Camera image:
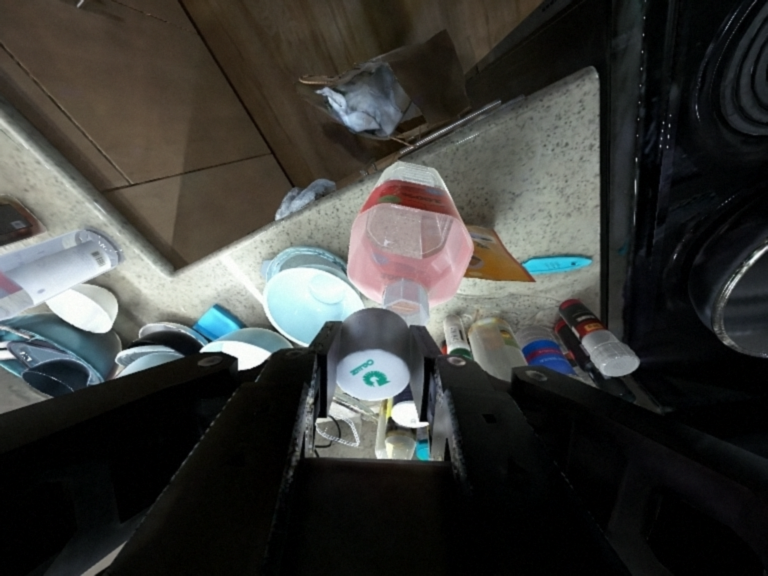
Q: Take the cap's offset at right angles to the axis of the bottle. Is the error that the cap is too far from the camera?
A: No
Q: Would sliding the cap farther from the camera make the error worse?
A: No
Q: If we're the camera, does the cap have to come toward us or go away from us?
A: away from us
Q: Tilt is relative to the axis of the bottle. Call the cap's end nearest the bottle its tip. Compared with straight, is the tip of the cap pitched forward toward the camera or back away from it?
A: The tip is pitched back away from the camera.
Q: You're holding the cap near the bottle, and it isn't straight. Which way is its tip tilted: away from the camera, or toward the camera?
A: away
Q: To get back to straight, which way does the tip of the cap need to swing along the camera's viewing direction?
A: Toward the camera
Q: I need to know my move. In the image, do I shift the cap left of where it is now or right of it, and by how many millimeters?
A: Right of it, 13.4 mm
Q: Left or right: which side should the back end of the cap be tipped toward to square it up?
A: Left
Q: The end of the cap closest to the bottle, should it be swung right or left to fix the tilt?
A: It should be swung right.
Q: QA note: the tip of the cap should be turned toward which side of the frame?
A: Right
